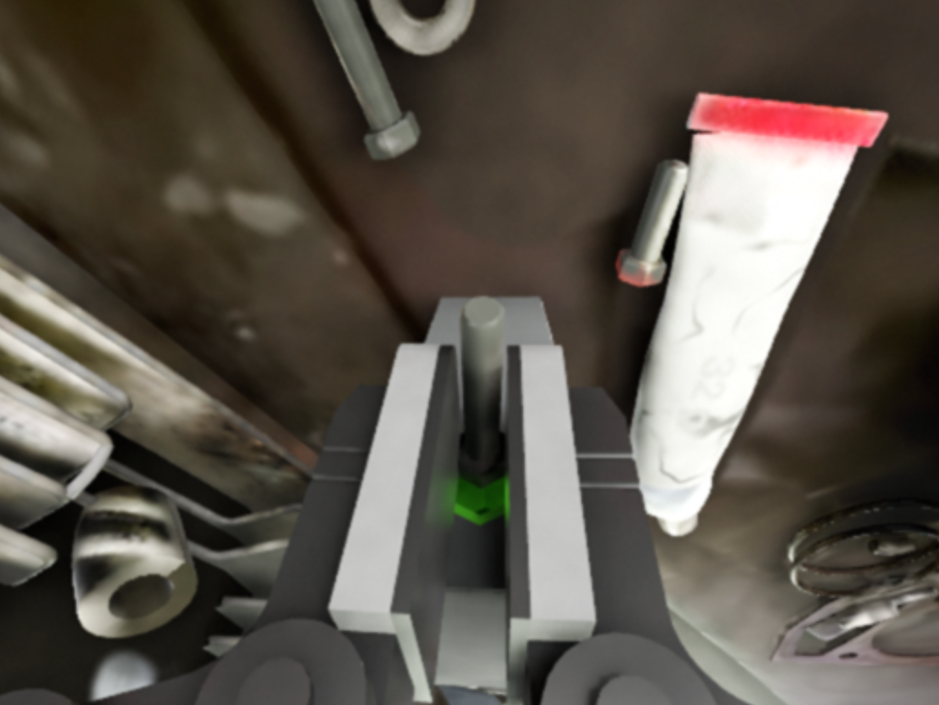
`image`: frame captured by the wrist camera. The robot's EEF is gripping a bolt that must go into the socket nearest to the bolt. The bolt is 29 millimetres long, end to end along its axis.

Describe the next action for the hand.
Swing the bolt's tail end 5° away from the camera, pivoting on its leading end. Move the bolt 2.0 mm towards the camera. Then push it straight in.
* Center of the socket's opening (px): [481, 478]
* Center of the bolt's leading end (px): [482, 463]
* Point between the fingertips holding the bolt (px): [479, 432]
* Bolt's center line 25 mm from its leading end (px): [479, 344]
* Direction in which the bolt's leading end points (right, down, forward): [0.04, 0.61, 0.79]
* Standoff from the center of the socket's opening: 0.9 mm
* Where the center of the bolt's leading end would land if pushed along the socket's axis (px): [482, 467]
